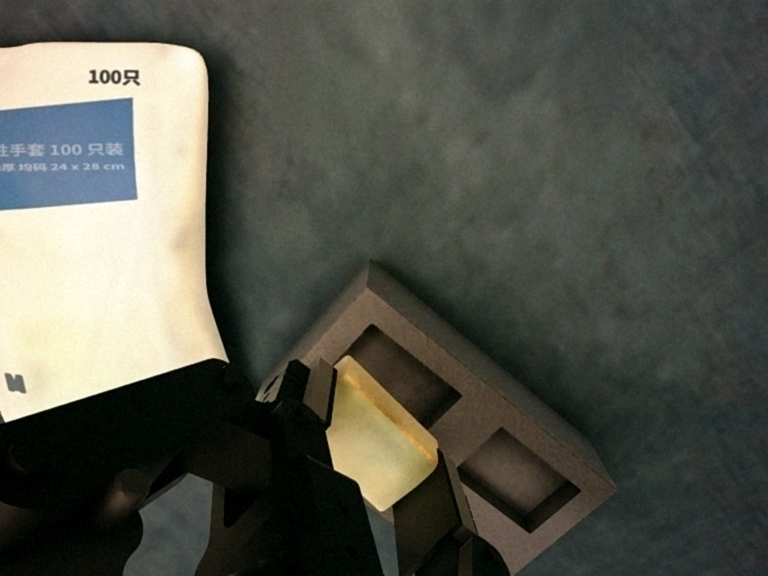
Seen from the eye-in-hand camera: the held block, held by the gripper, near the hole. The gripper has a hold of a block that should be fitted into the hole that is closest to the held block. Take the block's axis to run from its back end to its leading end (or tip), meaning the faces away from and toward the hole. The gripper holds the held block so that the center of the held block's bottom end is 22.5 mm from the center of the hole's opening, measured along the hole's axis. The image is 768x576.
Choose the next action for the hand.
Turn the block 6° counterclockwise, as seen from its back end. Shift the block 0.009 m right. Then guide it straight in.
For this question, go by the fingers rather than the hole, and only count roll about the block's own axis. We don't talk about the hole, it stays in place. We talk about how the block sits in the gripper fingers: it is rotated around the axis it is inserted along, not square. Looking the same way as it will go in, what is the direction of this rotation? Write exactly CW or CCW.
CW
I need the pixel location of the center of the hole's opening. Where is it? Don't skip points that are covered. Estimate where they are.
(392, 386)
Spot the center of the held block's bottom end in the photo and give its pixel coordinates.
(365, 419)
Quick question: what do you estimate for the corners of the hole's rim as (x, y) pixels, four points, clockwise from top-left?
(371, 322), (463, 395), (412, 445), (321, 376)
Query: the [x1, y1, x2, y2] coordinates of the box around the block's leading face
[293, 352, 436, 480]
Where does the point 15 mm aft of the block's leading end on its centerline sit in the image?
(363, 446)
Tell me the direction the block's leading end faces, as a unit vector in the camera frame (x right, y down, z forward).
[0.02, -0.30, 0.95]
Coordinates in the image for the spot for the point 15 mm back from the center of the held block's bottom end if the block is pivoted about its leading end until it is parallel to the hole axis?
(363, 446)
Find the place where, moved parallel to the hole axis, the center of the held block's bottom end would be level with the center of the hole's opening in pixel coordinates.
(368, 384)
